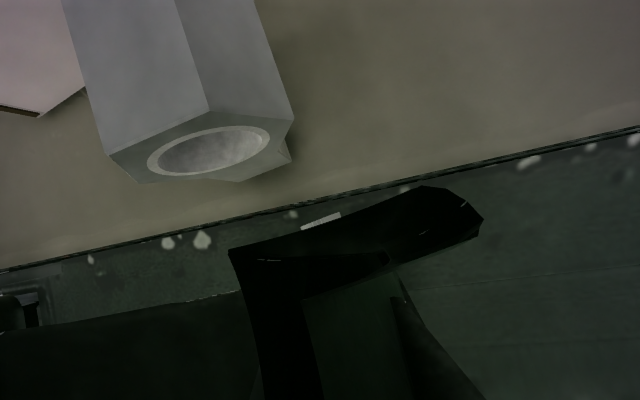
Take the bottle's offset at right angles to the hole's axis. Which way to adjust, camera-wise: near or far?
Near.

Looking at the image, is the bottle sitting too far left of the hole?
No

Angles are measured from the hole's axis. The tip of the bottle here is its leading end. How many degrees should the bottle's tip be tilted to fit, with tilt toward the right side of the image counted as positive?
2°
